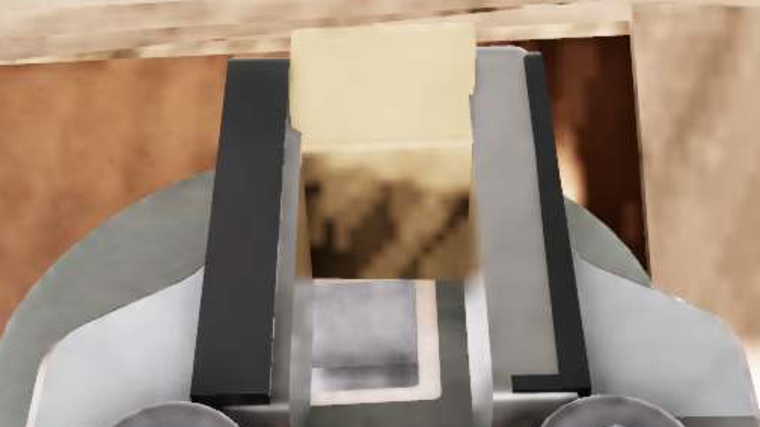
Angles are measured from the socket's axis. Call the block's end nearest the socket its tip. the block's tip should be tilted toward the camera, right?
yes
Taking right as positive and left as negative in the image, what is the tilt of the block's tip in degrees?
-4°
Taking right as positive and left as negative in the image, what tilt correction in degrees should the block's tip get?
4°
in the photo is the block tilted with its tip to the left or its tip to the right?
left
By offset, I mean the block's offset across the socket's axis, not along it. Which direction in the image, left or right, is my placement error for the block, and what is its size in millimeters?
Right, 8 mm
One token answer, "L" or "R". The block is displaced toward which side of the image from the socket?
R
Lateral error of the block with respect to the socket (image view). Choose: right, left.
Right
